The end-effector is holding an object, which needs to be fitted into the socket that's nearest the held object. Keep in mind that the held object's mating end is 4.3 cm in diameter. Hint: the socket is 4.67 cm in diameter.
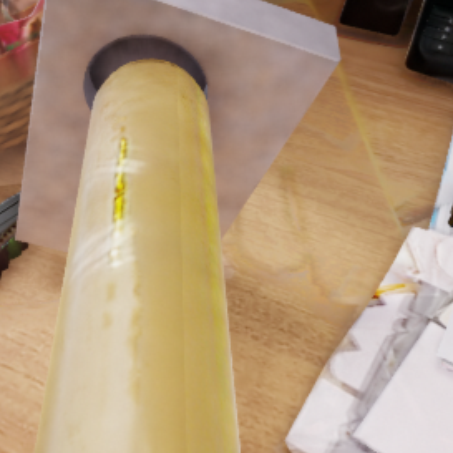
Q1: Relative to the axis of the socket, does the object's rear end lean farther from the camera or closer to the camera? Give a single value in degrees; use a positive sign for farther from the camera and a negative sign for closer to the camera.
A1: -8.9
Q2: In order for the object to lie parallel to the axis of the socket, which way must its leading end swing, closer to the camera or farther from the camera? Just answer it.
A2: Closer
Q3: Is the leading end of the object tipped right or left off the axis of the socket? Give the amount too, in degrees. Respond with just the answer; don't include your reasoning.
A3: Left, 2.4°
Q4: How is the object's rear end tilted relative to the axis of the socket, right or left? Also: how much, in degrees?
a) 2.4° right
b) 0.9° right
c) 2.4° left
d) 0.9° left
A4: a
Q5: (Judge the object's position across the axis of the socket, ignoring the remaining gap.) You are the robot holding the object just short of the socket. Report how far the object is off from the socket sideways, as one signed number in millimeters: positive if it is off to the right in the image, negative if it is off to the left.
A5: +3 mm
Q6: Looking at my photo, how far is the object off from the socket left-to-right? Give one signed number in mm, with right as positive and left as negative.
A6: +3 mm
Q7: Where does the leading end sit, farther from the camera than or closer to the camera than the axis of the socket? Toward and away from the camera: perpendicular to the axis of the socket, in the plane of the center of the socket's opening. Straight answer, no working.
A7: Farther
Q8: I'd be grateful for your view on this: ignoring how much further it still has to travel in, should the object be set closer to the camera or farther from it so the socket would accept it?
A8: closer
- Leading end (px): (150, 112)
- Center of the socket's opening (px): (145, 93)
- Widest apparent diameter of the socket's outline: 125 px
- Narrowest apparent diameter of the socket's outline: 107 px
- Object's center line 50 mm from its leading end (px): (147, 197)
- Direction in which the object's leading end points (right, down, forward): [0.03, -0.77, 0.64]
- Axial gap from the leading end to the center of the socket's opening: 0.007 m
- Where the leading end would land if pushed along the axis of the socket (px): (152, 101)
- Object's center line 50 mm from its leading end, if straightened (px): (138, 214)
